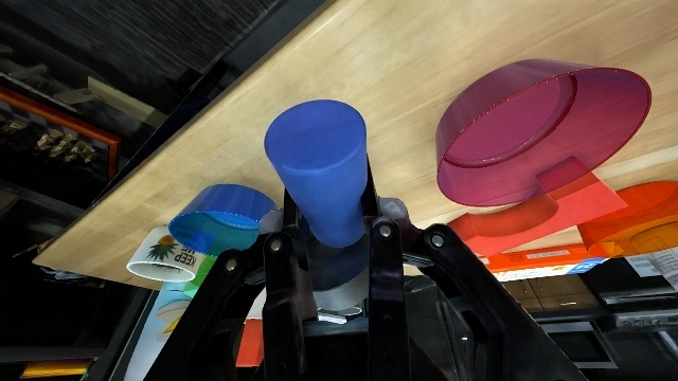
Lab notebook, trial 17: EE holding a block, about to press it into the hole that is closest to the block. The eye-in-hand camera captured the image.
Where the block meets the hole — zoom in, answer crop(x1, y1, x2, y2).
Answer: crop(290, 40, 510, 260)
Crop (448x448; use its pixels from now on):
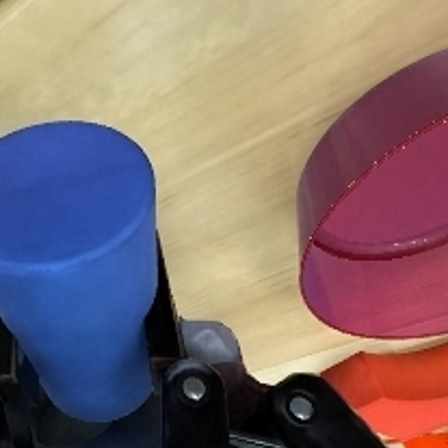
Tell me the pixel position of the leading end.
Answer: (99, 365)
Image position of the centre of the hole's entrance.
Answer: (66, 389)
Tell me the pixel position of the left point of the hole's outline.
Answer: (10, 411)
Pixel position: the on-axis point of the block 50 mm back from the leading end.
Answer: (73, 273)
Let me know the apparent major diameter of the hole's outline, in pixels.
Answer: 119 px
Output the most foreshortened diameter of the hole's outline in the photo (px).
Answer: 102 px
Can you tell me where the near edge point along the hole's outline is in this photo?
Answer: (84, 442)
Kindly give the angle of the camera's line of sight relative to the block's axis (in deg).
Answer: 25.7°
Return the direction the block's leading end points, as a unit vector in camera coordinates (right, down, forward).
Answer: [0.12, 0.54, 0.84]
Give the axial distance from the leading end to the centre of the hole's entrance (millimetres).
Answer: 7.8 mm
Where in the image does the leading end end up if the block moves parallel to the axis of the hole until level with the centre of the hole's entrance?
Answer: (103, 378)
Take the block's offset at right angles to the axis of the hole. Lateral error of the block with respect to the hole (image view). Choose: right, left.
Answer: Right
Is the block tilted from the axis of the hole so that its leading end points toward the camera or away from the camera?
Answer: away
